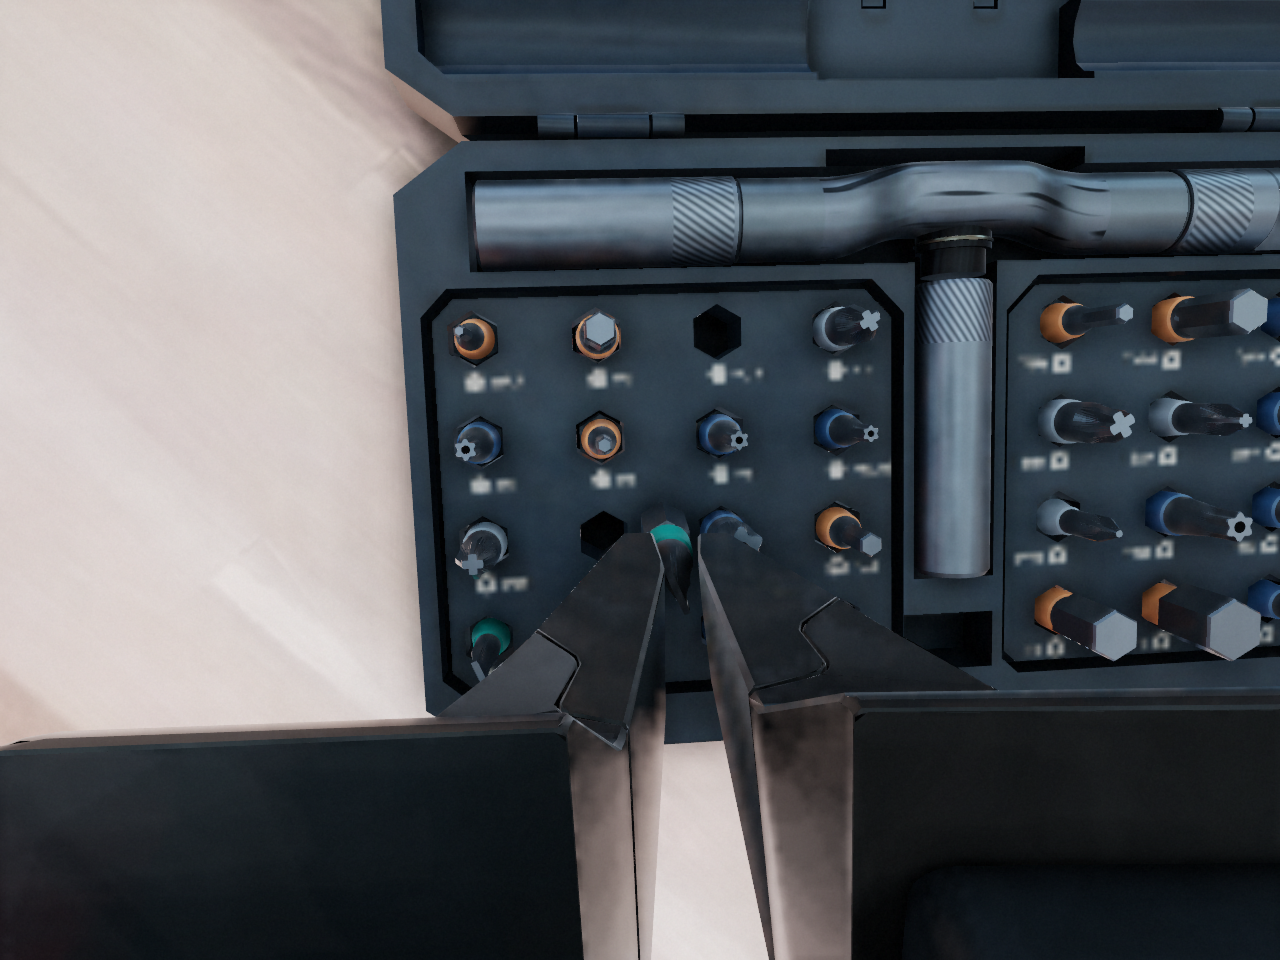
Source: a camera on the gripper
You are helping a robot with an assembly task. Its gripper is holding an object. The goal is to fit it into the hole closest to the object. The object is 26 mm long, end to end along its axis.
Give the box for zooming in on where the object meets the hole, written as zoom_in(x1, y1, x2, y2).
zoom_in(480, 390, 780, 690)
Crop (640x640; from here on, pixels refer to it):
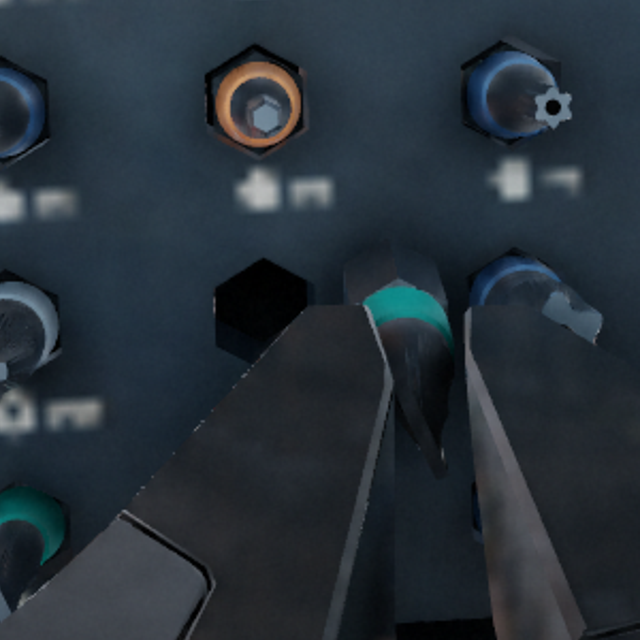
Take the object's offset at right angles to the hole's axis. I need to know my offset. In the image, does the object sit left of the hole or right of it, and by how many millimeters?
Right of it, 8.6 mm
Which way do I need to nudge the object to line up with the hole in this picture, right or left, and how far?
Left, 8.6 mm
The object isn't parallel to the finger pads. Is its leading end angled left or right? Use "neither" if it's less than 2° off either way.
neither
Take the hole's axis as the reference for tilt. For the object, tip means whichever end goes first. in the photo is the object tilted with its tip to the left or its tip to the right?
right
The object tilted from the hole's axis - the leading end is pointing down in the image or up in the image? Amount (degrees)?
up, 9.7°
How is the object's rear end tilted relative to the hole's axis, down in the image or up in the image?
down
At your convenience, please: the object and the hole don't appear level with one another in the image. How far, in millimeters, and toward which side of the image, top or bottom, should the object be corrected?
Toward the bottom, 2.3 mm
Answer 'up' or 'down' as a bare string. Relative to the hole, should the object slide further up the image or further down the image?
down
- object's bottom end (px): (388, 284)
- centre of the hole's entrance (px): (265, 314)
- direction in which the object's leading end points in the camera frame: [-0.05, -0.27, 0.96]
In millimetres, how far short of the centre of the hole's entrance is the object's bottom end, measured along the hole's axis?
Can't tell exactly from nearly end-on: roughly 0 to 9 mm. A look from the side would settle it.
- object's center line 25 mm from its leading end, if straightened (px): (434, 355)
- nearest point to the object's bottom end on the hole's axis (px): (265, 318)
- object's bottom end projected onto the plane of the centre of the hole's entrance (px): (386, 281)
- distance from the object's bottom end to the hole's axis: 8.9 mm
